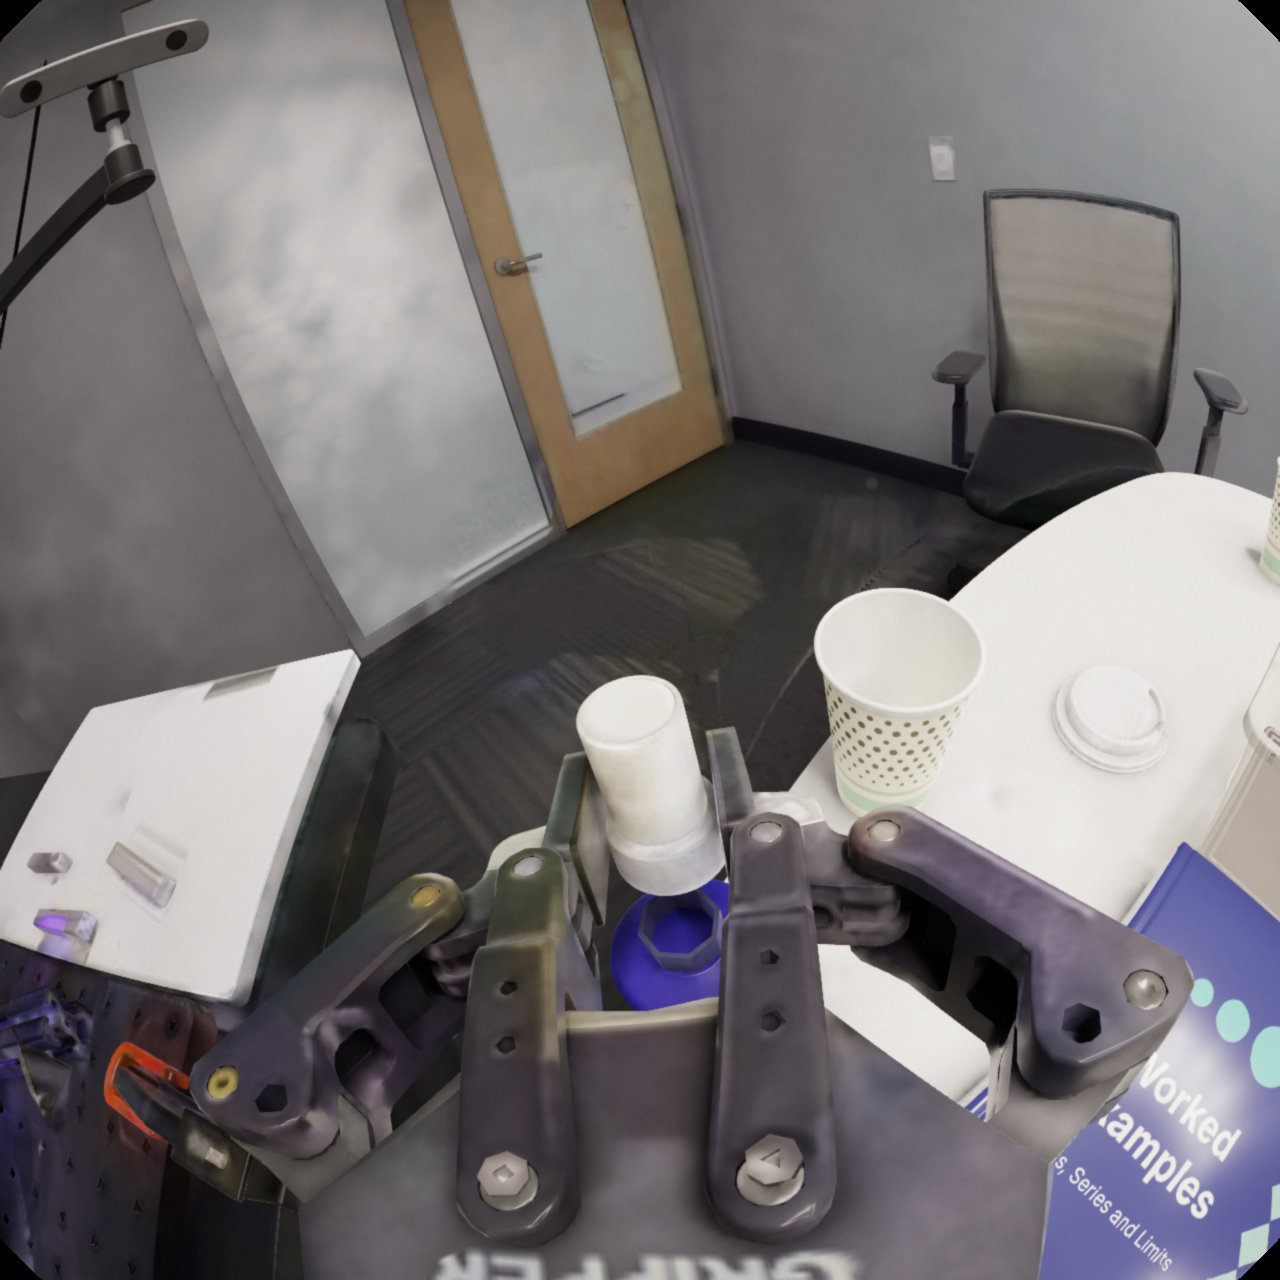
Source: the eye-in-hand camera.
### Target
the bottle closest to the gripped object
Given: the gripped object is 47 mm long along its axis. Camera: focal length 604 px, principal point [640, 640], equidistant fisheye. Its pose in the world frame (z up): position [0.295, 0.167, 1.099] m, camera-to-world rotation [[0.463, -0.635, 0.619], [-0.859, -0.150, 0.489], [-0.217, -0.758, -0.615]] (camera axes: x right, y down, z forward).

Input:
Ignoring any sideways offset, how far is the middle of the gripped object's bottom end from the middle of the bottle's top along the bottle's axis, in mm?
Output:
25.7 mm
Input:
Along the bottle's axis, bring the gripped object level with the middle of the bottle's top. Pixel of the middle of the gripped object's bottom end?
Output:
[688, 892]
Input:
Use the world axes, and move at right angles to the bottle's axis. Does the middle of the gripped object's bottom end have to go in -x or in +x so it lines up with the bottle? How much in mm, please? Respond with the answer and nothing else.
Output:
9.2 mm -x
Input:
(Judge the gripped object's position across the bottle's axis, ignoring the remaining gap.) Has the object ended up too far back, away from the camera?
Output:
Yes
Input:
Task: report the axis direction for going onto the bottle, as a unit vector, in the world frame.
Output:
[0.00, 0.00, -1.00]
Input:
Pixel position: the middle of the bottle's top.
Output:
[678, 921]
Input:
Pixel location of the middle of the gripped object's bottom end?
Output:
[672, 847]
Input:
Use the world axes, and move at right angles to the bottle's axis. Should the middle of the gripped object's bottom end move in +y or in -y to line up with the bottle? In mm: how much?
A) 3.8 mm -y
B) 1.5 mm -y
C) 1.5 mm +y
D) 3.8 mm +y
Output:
B
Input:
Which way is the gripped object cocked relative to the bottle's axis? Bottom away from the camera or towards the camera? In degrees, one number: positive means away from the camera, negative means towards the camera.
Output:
-4
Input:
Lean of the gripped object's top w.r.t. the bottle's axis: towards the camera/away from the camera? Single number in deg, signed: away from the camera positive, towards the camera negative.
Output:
+4
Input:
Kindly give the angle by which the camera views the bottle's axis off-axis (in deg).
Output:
26
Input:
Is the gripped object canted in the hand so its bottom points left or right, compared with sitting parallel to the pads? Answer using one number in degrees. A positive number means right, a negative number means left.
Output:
+1
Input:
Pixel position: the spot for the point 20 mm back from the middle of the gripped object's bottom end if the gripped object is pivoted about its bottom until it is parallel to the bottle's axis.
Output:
[656, 802]
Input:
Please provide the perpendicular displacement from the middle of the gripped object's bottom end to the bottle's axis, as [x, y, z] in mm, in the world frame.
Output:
[-9.2, -1.5, 0.0]
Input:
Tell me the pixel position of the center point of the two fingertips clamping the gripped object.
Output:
[656, 774]
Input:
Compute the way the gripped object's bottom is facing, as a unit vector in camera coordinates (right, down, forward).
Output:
[0.22, 0.81, 0.55]
